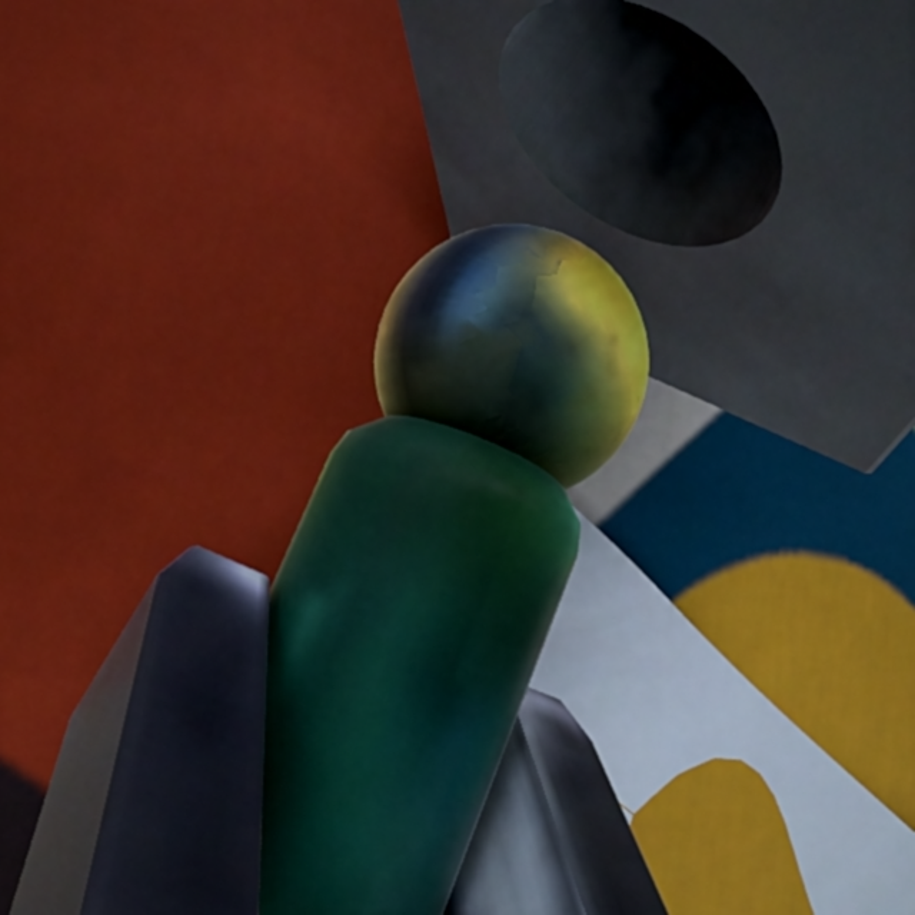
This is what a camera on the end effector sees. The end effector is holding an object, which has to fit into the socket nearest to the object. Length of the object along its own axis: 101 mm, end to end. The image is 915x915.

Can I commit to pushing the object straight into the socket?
No. Tilt the object's tail end 10 deg to the left and 5 deg toward the viewer, pivoting on its leading end. Then guide it straight in.
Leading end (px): (559, 246)
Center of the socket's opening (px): (632, 137)
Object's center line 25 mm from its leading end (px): (464, 480)
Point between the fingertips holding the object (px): (355, 701)
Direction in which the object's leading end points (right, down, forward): [0.37, -0.91, 0.17]
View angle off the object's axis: 64 deg
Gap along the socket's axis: 15 mm
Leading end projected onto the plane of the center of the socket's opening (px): (628, 138)
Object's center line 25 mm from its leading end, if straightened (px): (425, 455)
